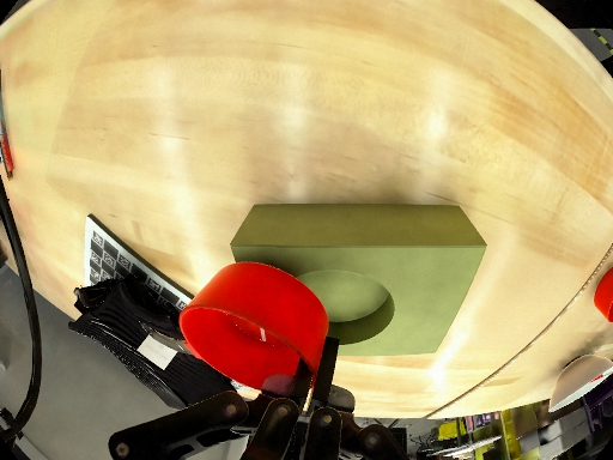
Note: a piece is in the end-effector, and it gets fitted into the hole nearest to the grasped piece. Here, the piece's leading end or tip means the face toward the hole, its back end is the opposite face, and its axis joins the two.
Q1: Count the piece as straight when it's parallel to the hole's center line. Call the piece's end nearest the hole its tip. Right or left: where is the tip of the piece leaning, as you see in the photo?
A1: right
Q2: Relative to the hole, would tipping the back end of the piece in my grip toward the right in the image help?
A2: Yes
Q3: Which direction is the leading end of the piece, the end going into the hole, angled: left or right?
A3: right
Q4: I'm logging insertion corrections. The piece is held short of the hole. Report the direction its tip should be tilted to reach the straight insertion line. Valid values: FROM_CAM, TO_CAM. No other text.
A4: TO_CAM
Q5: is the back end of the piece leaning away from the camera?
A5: no
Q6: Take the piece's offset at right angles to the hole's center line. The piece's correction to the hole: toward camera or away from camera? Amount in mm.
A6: Away from camera, 5.2 mm.
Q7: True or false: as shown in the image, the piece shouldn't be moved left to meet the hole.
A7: True
